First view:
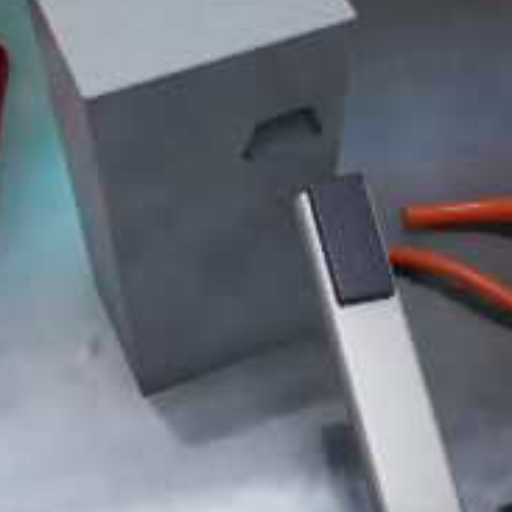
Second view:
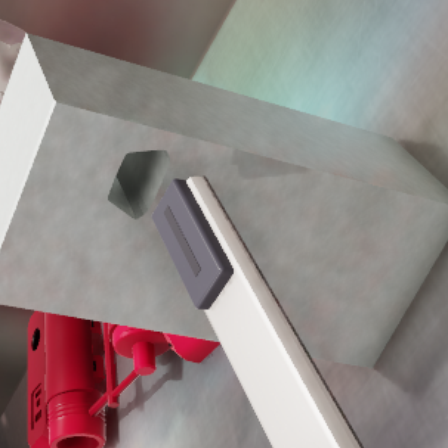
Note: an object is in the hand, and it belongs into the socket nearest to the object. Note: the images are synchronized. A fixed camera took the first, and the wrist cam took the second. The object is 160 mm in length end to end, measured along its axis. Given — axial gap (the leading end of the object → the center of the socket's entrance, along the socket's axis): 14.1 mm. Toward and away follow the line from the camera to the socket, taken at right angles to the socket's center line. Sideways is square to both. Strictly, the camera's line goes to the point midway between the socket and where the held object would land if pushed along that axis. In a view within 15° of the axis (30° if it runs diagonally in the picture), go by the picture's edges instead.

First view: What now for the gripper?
Swing the object's tail end 13° to the right and 5° toward the viewer, pivoting on its leading end. Move the object 2.7 mm to the left and 5.4 mm toward the viewer. Then slide it straight in.
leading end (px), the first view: [329, 186]
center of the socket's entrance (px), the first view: [283, 133]
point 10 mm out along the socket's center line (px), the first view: [302, 166]
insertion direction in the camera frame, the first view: [-0.40, -0.80, 0.44]
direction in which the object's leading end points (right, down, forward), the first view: [-0.22, -0.92, 0.32]
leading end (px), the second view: [176, 199]
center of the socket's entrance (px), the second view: [137, 182]
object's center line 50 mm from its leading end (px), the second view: [272, 382]
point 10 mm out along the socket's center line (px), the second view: [148, 203]
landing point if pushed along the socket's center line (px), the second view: [159, 169]
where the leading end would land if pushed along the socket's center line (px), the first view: [301, 139]
